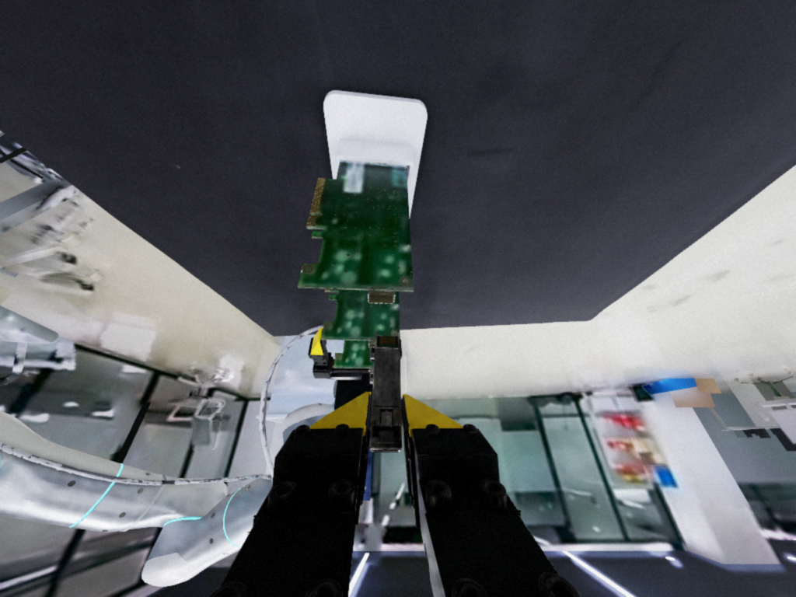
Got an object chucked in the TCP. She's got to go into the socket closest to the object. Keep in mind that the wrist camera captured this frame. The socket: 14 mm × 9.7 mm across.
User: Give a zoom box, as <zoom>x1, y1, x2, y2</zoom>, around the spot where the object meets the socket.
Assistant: <zoom>290, 260, 450, 420</zoom>
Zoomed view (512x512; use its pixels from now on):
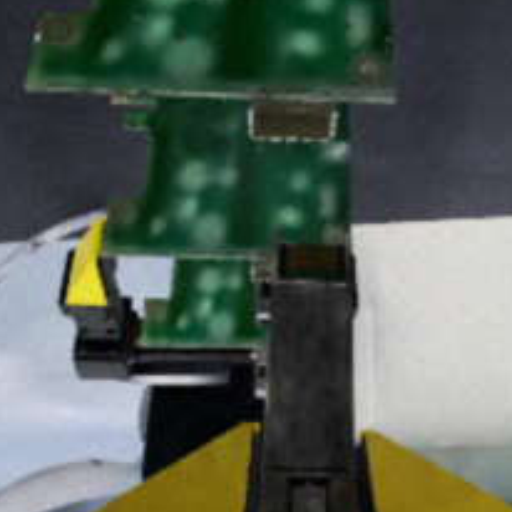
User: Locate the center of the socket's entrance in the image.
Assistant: (292, 124)
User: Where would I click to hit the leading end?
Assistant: (312, 239)
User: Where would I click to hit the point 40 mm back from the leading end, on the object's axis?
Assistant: (307, 479)
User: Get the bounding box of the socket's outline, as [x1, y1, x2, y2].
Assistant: [252, 109, 333, 139]
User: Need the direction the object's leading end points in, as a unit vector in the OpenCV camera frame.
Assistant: [-0.01, -0.80, 0.60]
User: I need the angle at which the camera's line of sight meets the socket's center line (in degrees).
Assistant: 59°
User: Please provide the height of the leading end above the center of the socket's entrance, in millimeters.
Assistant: 17.7 mm
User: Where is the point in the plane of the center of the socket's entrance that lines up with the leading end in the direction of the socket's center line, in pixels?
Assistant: (312, 152)
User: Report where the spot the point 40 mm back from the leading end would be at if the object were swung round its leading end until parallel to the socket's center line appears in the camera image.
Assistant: (310, 484)
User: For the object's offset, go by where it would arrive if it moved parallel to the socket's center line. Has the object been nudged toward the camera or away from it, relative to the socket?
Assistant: Away from it
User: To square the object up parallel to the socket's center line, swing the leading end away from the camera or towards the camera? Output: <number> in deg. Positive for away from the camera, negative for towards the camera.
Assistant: -6
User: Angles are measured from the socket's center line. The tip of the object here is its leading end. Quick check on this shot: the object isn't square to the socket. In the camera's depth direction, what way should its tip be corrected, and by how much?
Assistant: Toward the camera, 6°
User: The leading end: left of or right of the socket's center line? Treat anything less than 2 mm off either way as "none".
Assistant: Right
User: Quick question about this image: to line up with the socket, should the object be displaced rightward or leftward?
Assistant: It should be displaced leftward.
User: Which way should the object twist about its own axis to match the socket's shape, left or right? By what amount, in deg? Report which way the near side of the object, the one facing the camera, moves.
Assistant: 0°
